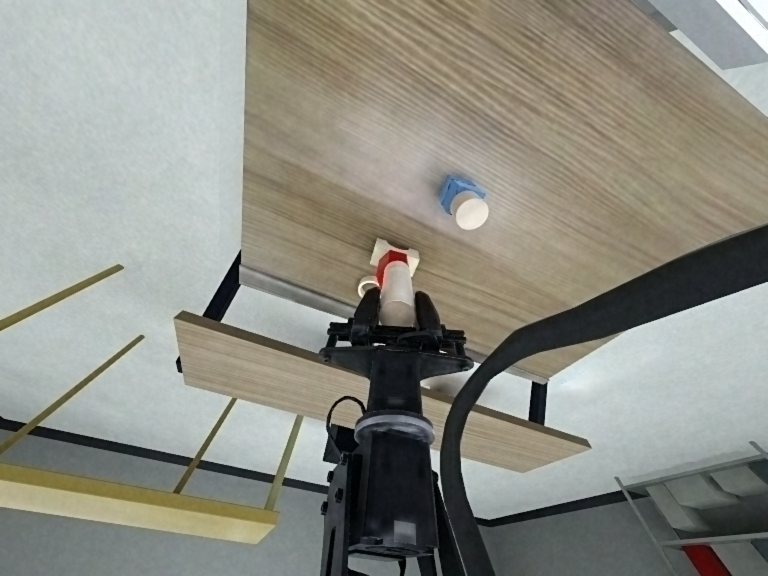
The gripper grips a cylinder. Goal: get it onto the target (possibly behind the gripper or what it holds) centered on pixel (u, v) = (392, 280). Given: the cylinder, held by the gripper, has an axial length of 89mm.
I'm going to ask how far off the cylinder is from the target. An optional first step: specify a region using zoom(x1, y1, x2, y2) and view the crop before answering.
zoom(320, 210, 470, 360)
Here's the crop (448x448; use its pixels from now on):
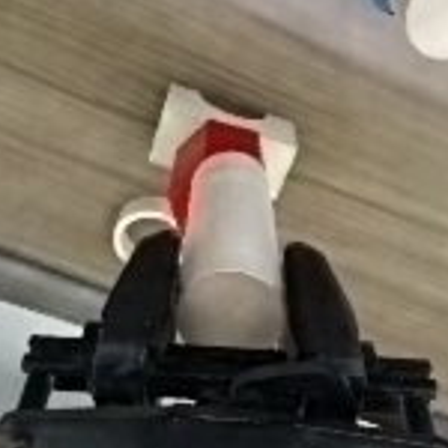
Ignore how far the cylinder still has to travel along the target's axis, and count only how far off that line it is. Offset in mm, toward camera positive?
13.8 mm
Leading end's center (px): (230, 186)
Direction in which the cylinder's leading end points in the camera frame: [0.07, -0.45, 0.89]
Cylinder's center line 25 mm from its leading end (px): (229, 214)
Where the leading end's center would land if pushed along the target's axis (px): (230, 180)
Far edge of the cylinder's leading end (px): (228, 221)
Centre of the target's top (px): (217, 209)
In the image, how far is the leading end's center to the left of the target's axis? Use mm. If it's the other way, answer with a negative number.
-4.7
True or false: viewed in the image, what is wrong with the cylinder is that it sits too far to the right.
True
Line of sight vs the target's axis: 34°
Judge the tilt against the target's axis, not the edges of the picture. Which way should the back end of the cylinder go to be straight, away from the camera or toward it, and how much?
Away from the camera, 9 degrees.
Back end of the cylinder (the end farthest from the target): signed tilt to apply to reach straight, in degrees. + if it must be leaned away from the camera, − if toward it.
9°
